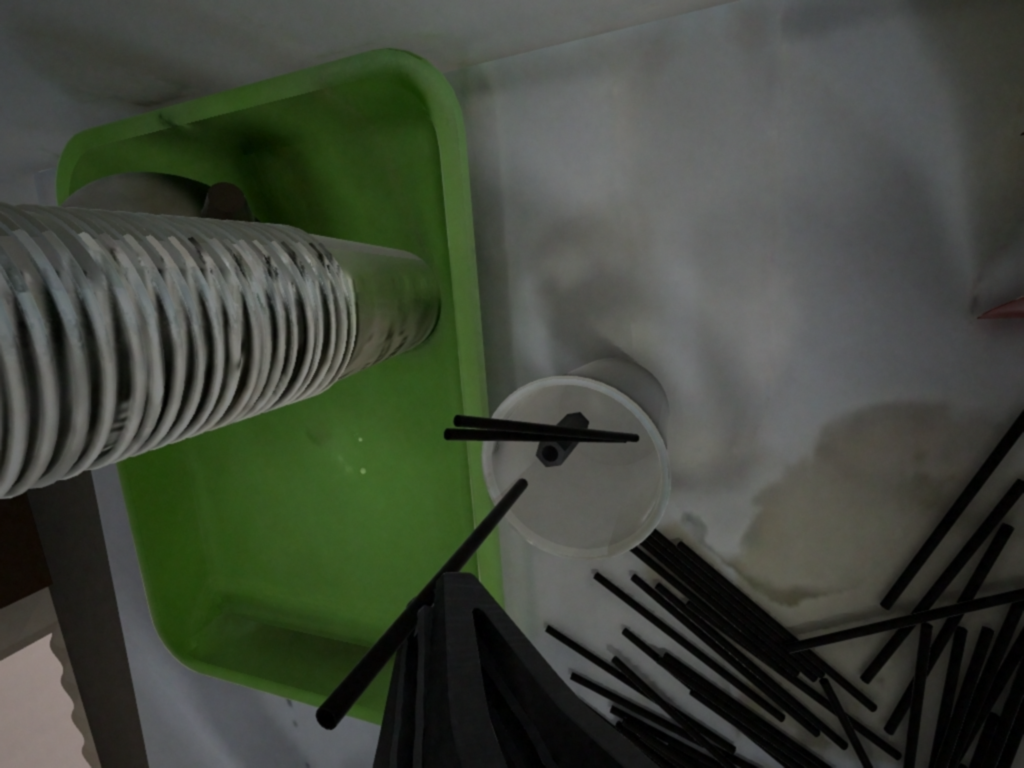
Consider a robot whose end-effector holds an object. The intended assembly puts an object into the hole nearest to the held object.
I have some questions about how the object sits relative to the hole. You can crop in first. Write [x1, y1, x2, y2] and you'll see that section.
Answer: [470, 430, 570, 530]
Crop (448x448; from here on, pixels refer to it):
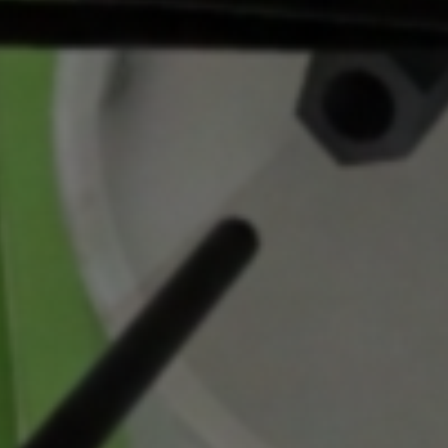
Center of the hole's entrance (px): x=358, y=105
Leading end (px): x=235, y=240
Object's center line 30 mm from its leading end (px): x=114, y=384
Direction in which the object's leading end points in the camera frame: [0.31, -0.17, 0.94]
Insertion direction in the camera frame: [0.36, -0.20, 0.91]
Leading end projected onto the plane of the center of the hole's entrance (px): x=358, y=104
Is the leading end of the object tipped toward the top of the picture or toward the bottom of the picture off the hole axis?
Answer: Down
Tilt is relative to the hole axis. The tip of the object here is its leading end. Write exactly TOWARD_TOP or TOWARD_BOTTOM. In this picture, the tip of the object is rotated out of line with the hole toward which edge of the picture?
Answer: TOWARD_BOTTOM
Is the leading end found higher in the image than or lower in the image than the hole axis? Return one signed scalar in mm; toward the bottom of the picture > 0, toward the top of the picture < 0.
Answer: -0.1
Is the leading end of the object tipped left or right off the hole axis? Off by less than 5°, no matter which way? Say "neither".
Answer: neither
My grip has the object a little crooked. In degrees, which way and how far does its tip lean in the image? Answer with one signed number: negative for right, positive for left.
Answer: 3°
